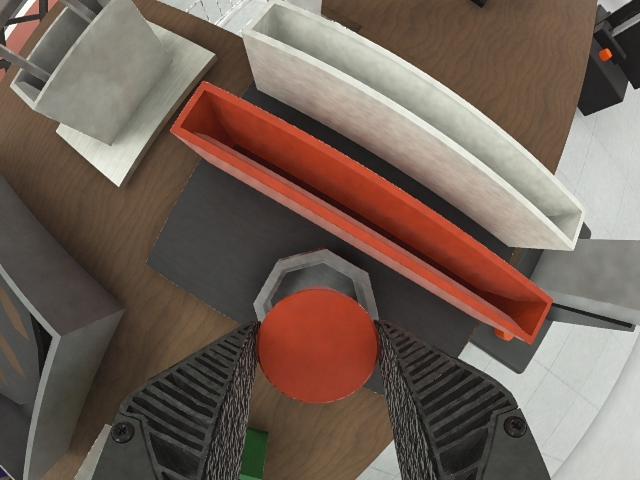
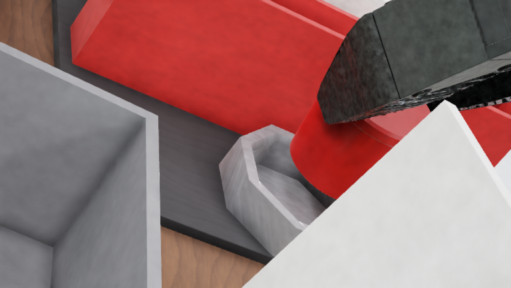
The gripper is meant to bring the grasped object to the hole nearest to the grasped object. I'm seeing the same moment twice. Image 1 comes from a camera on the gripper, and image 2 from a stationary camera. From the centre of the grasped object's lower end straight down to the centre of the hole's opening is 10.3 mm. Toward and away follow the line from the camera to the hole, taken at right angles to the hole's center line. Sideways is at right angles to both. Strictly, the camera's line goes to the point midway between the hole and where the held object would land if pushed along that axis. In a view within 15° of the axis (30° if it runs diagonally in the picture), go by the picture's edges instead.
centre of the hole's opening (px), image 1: (316, 312)
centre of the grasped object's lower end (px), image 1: (317, 322)
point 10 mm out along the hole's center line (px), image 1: (318, 318)
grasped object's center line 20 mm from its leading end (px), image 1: (317, 337)
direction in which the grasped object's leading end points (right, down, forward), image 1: [-0.01, -0.02, 1.00]
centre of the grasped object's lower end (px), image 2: (329, 168)
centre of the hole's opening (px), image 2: (309, 184)
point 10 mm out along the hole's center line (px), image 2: (326, 164)
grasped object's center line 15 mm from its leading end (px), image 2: (353, 137)
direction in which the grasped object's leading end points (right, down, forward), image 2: [-0.50, 0.69, 0.52]
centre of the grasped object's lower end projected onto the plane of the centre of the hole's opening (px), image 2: (312, 188)
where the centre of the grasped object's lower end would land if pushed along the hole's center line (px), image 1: (316, 316)
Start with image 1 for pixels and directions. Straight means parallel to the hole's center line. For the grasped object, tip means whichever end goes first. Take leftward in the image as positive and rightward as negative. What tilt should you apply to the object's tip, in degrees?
3°
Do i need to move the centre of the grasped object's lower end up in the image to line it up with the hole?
yes
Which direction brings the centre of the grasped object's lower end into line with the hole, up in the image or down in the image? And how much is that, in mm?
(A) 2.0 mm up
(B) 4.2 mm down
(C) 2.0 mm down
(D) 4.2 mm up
A
